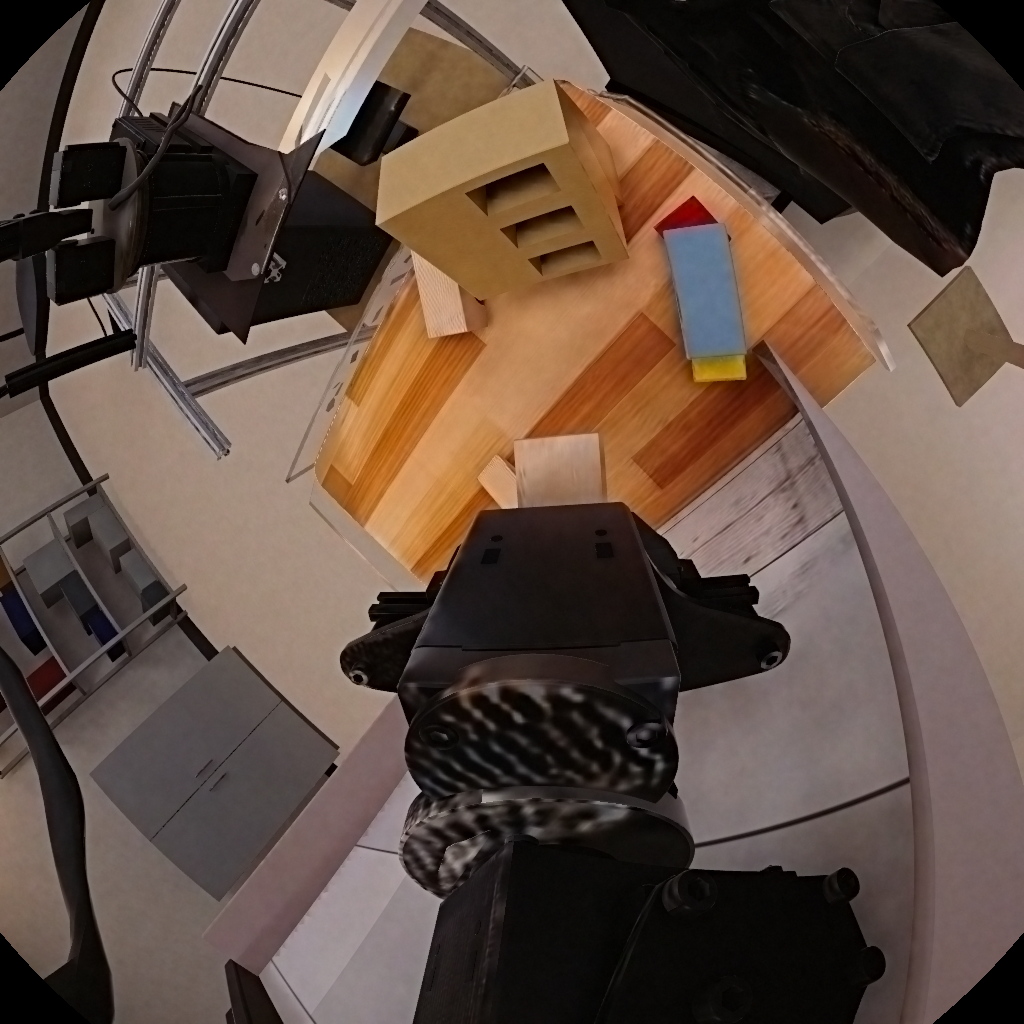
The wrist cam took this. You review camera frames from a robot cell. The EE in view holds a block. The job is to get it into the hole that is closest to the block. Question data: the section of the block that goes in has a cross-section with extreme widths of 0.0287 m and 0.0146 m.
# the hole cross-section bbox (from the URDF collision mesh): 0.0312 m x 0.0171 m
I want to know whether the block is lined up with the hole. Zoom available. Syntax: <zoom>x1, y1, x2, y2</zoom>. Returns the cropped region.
<zoom>300, 60, 810, 570</zoom>
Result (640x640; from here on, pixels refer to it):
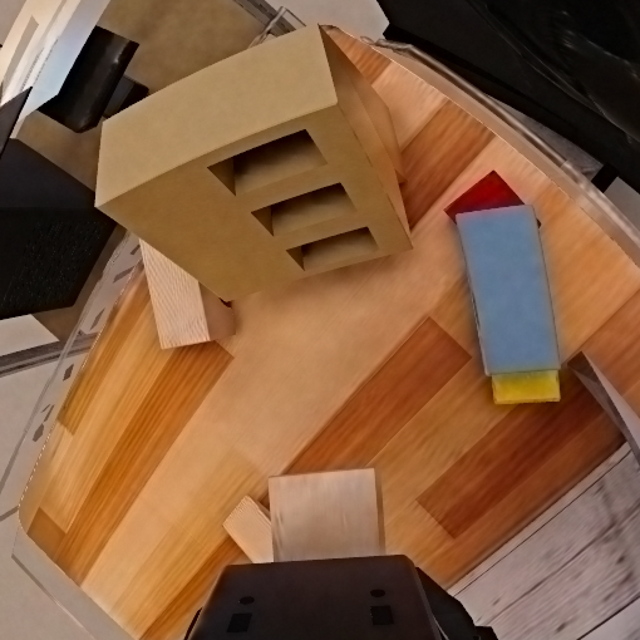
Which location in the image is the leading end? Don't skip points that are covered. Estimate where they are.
[325, 472]
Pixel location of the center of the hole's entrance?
[304, 210]
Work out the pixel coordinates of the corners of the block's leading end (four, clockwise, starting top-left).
[267, 475], [374, 465], [381, 470], [282, 478]
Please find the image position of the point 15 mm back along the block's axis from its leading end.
[329, 527]
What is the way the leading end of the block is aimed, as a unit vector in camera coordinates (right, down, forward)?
[-0.07, -0.99, -0.07]
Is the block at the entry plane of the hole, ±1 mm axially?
no
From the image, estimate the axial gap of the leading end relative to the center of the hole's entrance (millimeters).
90.4
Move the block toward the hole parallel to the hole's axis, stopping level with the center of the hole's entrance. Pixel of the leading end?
[294, 206]
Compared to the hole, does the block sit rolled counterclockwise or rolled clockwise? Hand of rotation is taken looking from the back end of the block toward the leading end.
clockwise
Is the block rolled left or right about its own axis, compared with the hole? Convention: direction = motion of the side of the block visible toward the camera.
right
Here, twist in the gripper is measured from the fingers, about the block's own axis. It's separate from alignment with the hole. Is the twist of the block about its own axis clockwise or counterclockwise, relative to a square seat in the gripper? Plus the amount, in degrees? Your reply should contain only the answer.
11° counterclockwise
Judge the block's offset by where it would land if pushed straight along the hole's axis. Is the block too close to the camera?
Yes.
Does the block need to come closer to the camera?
No.
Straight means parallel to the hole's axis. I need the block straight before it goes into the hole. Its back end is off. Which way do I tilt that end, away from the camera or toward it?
Toward the camera.
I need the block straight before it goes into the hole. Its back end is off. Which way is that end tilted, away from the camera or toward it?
Away from the camera.
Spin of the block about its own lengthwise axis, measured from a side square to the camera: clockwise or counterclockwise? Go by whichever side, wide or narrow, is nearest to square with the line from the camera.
counterclockwise
